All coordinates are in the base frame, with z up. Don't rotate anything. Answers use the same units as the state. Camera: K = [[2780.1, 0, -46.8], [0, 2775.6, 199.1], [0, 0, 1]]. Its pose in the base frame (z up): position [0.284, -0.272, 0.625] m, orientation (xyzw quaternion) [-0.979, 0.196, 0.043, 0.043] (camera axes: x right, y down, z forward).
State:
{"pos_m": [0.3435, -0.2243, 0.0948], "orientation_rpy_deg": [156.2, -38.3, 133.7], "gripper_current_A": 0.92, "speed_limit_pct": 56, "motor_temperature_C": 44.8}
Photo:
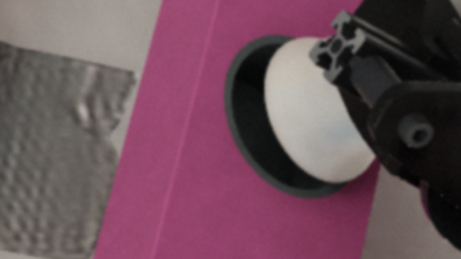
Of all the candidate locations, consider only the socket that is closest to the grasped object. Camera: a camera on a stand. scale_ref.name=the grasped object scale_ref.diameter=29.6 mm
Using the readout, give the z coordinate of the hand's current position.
0.0948 m
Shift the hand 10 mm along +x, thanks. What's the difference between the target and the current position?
[0.0100, 0.0000, 0.0000]
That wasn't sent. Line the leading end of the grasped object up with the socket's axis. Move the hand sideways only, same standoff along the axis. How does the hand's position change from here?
[-0.0026, 0.0009, 0.0022]
